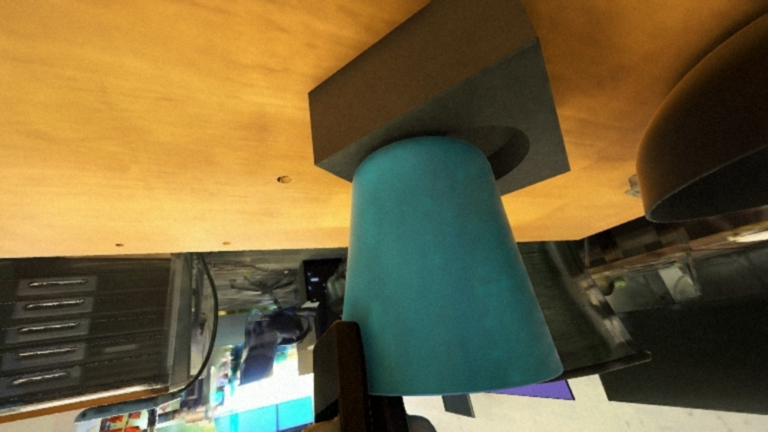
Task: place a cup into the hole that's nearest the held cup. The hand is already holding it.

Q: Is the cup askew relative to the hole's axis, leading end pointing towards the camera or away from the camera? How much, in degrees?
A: 1.4 degrees towards

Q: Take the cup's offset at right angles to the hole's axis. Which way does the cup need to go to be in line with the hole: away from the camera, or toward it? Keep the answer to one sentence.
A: It needs to go away from the camera.

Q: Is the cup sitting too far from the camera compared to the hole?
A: No

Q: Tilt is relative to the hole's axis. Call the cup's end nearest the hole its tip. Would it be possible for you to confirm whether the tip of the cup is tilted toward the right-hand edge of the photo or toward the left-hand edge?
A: It is tilted toward the right-hand edge.

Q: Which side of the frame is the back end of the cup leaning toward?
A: Left

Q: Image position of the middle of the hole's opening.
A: [461, 167]

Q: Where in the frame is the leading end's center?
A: [418, 167]

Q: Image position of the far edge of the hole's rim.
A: [464, 192]

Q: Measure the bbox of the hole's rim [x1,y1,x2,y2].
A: [397, 125, 529, 197]

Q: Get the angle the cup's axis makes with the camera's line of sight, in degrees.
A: 63.0

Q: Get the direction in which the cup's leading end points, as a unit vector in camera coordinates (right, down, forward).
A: [-0.08, -0.94, 0.33]

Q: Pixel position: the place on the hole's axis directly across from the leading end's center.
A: [462, 172]

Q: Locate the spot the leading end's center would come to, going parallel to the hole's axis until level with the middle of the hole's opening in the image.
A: [417, 162]
